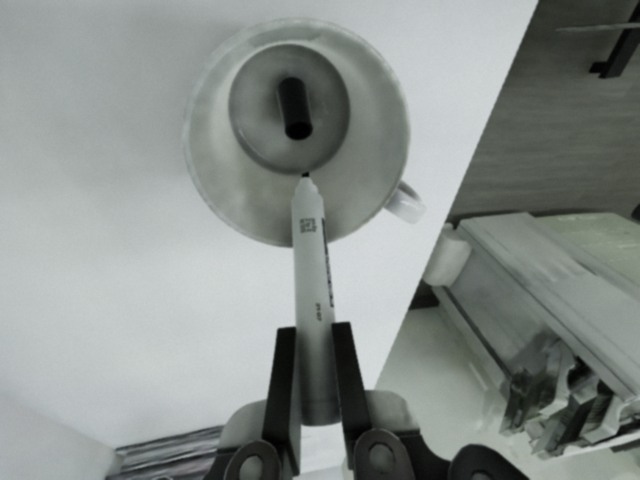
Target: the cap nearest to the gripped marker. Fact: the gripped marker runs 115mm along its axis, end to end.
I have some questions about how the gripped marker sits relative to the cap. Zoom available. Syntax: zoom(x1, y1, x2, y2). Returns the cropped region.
zoom(220, 100, 380, 260)
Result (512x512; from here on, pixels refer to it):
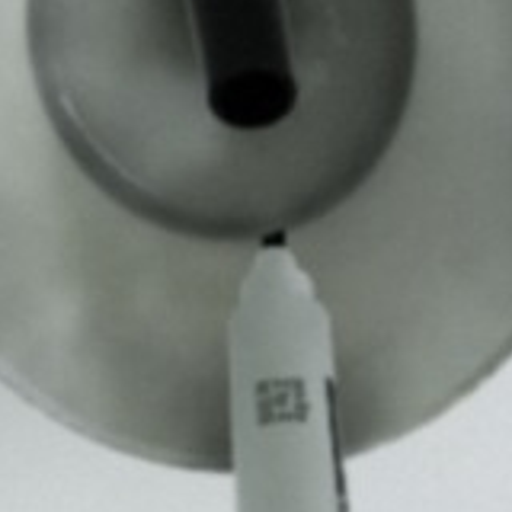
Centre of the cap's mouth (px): [253, 98]
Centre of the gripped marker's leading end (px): [275, 234]
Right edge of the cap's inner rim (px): [289, 92]
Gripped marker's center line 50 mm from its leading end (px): [293, 488]
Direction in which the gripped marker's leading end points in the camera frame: [-0.08, -0.88, 0.47]
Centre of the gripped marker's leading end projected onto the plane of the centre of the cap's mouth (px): [255, 113]
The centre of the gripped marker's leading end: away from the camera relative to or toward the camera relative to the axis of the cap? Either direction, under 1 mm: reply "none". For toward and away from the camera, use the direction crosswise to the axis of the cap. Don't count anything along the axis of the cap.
Away
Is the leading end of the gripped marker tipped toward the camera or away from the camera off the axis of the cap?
Away
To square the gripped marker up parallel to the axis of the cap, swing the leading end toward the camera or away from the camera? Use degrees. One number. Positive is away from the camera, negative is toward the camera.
-9
